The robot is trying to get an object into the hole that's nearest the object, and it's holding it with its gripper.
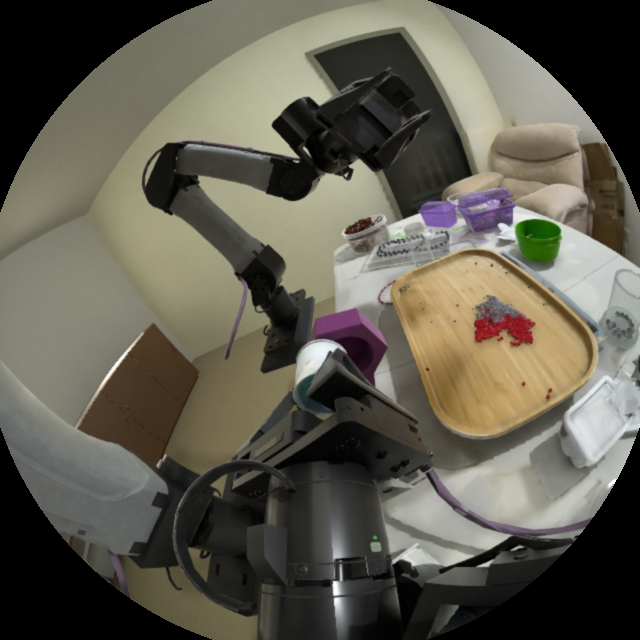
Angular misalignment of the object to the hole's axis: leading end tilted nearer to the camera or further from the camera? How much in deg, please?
6° further
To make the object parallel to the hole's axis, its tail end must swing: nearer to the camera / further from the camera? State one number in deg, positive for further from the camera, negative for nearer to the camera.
6
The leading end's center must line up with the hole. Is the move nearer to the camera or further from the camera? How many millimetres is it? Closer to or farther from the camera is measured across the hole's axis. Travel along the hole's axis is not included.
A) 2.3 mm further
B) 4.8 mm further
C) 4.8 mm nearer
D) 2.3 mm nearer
B
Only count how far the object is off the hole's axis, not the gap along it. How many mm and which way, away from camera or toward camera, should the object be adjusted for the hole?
4.8 mm away from the camera.
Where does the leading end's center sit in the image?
(322, 361)
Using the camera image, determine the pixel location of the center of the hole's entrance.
(347, 358)
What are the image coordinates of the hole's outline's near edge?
(344, 336)
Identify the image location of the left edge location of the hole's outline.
(320, 362)
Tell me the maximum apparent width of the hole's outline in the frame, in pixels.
54
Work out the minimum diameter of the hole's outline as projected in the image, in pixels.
40
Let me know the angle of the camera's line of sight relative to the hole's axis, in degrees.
43
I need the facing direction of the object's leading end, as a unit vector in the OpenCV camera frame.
[-0.03, -0.44, 0.90]
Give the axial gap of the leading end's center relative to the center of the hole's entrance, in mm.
3.6
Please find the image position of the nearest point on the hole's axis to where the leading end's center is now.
(347, 360)
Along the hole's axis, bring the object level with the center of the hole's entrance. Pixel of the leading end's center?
(321, 358)
